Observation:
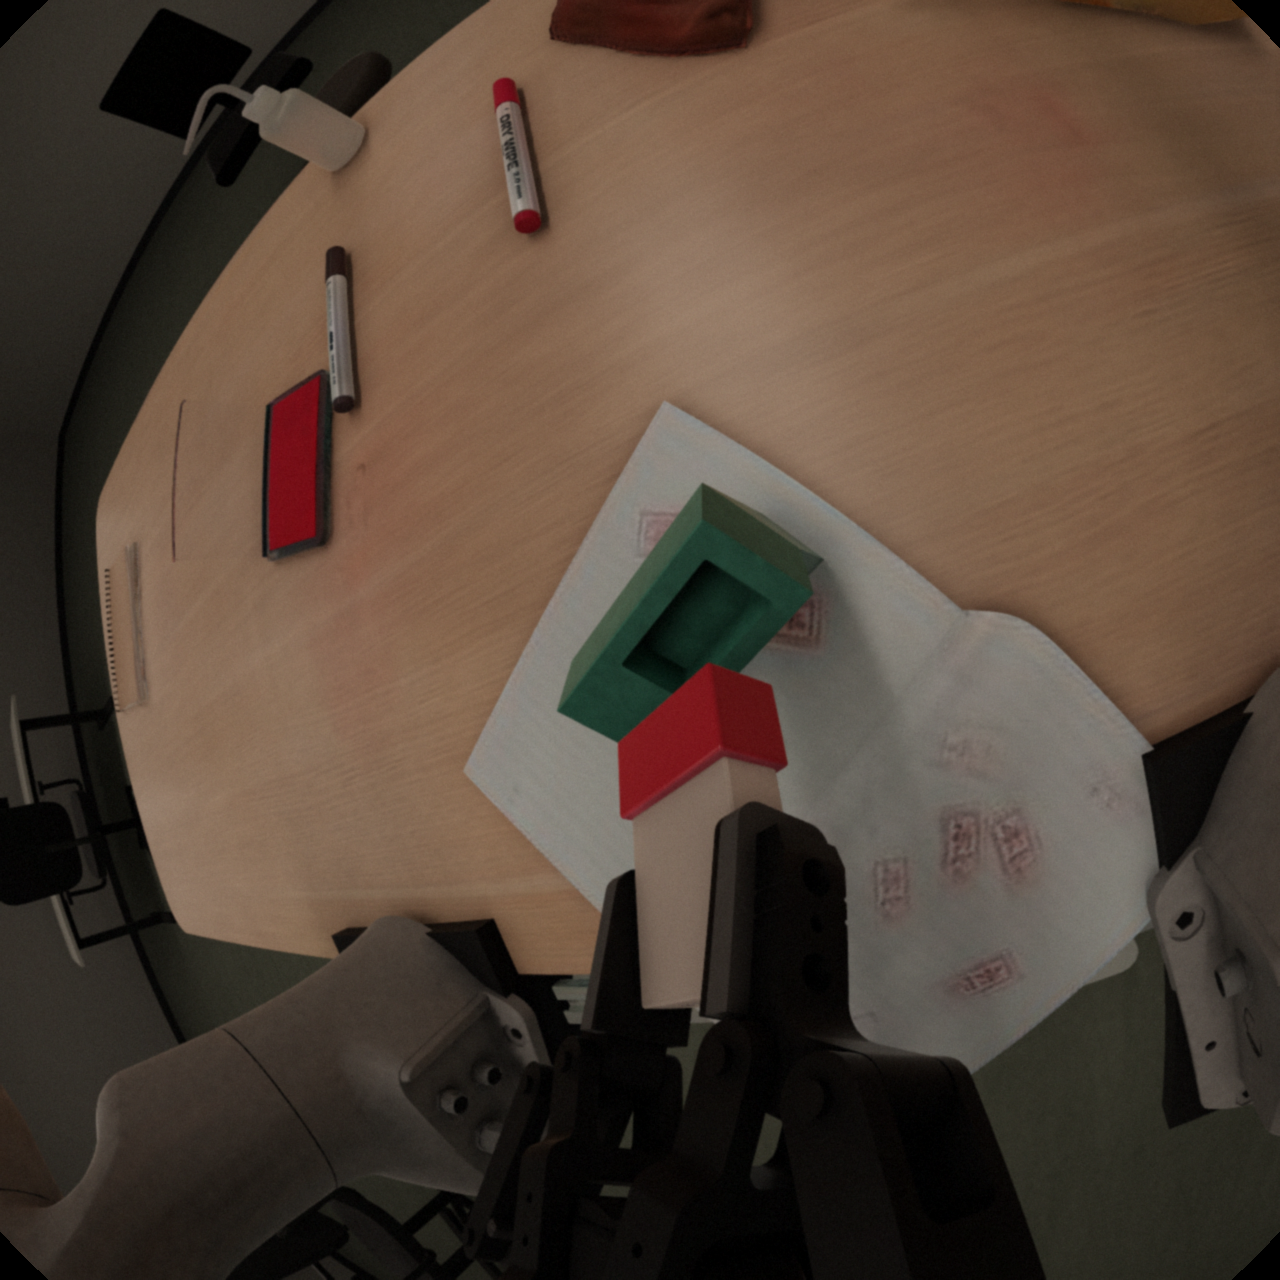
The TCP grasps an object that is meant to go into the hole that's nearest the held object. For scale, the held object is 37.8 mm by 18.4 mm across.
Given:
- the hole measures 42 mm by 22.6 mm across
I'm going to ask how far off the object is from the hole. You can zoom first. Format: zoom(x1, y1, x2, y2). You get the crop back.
zoom(420, 420, 890, 890)
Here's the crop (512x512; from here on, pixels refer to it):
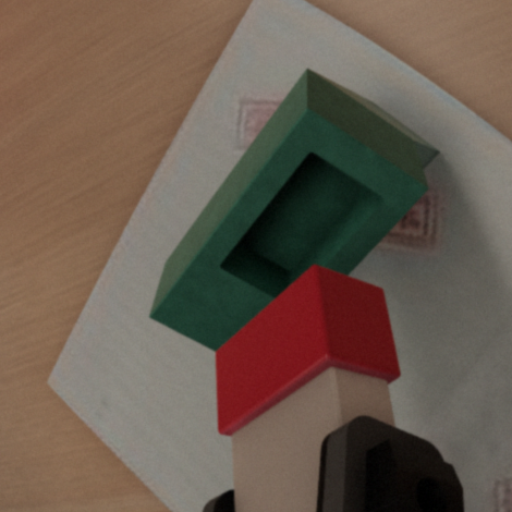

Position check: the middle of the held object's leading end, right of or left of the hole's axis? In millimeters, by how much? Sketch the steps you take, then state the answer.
Leading end at (294, 321), hole at (298, 234)
Gap along the axis ≈ 32.4 mm
Pushed straight in, it lands at (298, 236)
Its miss has a component of 0.8 px left
Scale that way ≈ 3.94 px/mm
Offset = 0.8 / 3.94 = 0.2 mm
=> 0.2 mm left

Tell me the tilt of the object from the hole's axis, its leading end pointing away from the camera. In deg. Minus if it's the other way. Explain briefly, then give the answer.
If it were straight, the object would be seen about 42° from end-on
It's seen about 58° from end-on
Its tail end leans 58 - 42 = 16° away from the camera, so its leading end points towards the camera
=> -16

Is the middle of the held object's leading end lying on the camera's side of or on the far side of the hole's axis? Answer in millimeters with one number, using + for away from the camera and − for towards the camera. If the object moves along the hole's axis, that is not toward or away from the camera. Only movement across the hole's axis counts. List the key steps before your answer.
Leading end at (294, 321), hole at (298, 234)
Gap along the axis ≈ 32.4 mm
Pushed straight in, it lands at (298, 236)
Its miss has a component of 1.6 px away from the camera
Scale that way ≈ 3.26 px/mm
Offset = 1.6 / 3.26 = 0.5 mm
=> 0.5

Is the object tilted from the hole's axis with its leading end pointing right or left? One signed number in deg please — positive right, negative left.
-7

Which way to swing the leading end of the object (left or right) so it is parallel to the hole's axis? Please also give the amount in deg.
7° right

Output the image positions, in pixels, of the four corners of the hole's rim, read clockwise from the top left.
(310, 150), (385, 199), (288, 305), (218, 267)

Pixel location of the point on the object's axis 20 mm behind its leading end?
(304, 405)

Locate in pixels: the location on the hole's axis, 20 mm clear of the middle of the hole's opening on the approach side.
(297, 283)

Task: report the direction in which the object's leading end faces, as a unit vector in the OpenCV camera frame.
[-0.05, -0.77, 0.63]
